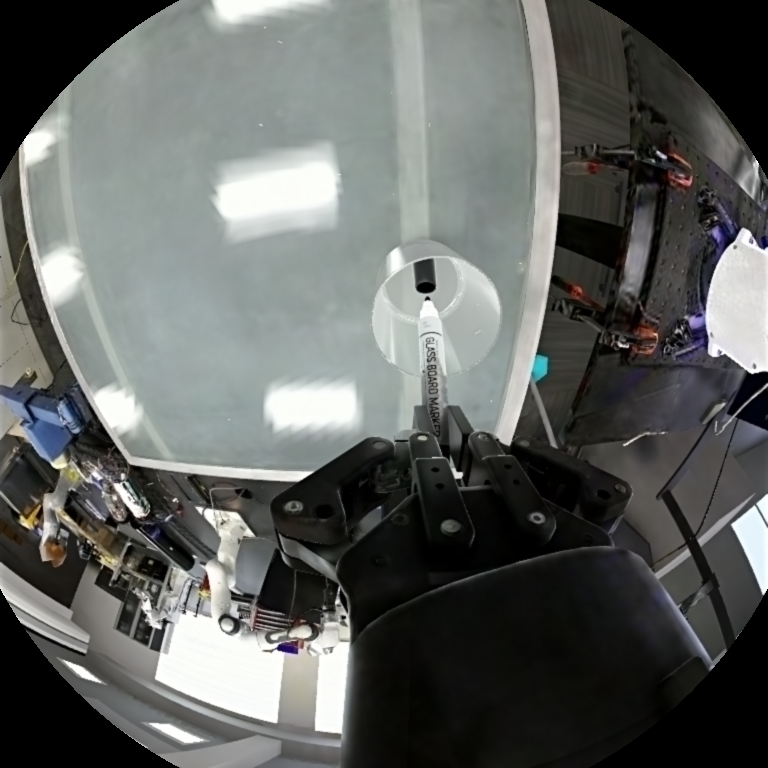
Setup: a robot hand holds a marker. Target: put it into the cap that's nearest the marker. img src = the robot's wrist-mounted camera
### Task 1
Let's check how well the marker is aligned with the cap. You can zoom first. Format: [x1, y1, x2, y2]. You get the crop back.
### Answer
[370, 250, 470, 350]
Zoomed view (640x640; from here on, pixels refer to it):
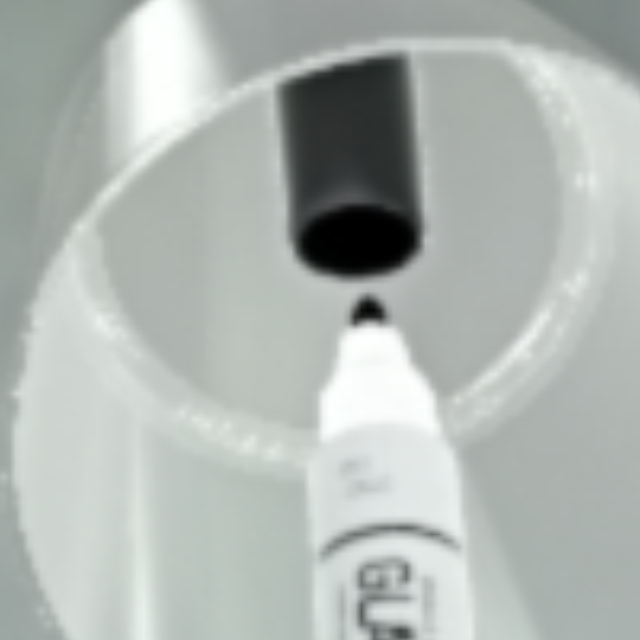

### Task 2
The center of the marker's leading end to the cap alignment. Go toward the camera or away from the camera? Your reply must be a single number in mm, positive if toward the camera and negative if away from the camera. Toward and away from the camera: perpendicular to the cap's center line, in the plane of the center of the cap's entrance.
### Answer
1.6

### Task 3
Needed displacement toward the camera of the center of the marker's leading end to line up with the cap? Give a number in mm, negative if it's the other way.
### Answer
1.6

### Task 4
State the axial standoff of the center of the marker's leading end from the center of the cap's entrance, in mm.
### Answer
7.2

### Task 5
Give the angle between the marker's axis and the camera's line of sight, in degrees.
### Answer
48

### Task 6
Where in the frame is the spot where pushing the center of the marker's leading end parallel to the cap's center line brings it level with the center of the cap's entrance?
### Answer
(363, 248)

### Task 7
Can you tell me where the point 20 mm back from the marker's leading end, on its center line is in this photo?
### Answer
(379, 436)

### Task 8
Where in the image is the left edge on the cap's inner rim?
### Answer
(299, 244)

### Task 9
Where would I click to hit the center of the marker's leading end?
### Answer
(367, 298)

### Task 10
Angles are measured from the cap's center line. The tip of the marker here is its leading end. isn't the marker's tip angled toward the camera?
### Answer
no

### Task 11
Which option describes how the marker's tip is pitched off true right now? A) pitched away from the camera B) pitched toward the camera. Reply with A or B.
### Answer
A

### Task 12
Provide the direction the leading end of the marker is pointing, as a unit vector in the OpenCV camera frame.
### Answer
[0.02, -0.90, 0.43]

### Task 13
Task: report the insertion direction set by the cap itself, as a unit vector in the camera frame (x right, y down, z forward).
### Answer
[0.01, -0.94, 0.33]

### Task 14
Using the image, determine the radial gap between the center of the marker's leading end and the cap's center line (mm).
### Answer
1.7
